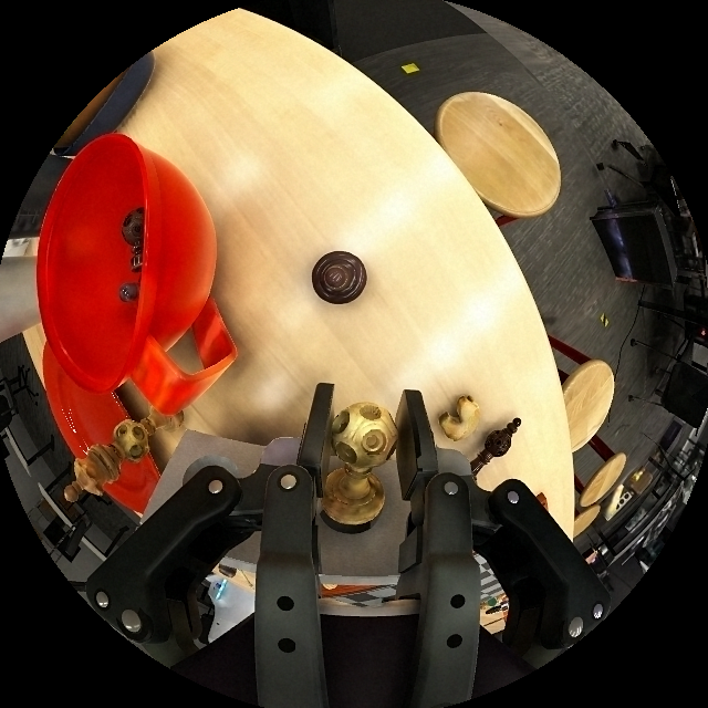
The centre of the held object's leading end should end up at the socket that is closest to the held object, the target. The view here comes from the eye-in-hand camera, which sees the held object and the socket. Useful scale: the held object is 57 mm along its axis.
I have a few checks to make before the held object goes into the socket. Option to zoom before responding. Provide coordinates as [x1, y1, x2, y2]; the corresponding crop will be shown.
[250, 400, 460, 610]
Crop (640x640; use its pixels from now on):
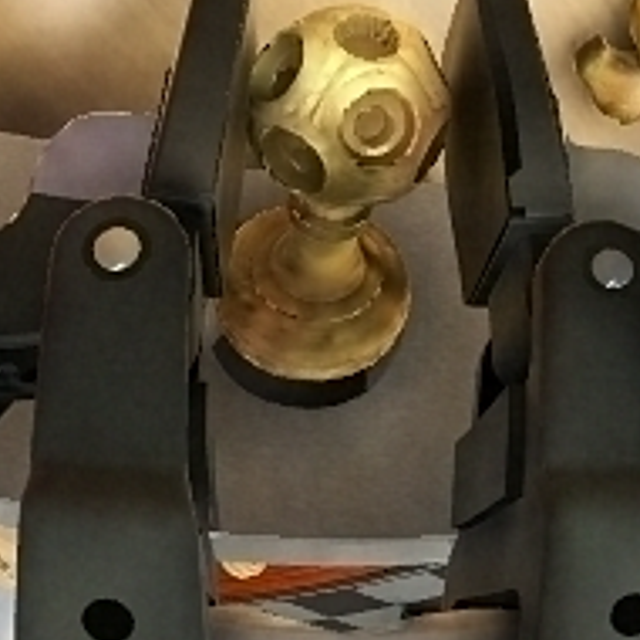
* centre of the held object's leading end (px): (309, 302)
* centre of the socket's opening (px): (305, 315)
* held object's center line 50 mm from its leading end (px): (356, 82)
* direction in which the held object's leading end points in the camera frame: [-0.12, 0.91, 0.41]
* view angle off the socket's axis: 25°
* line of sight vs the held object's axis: 33°
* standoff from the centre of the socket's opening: 4.7 mm
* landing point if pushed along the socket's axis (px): (305, 313)
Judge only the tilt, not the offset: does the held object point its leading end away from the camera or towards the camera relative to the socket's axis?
towards
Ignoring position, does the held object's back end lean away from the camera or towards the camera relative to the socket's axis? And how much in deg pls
away, 7°
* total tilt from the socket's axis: 8°
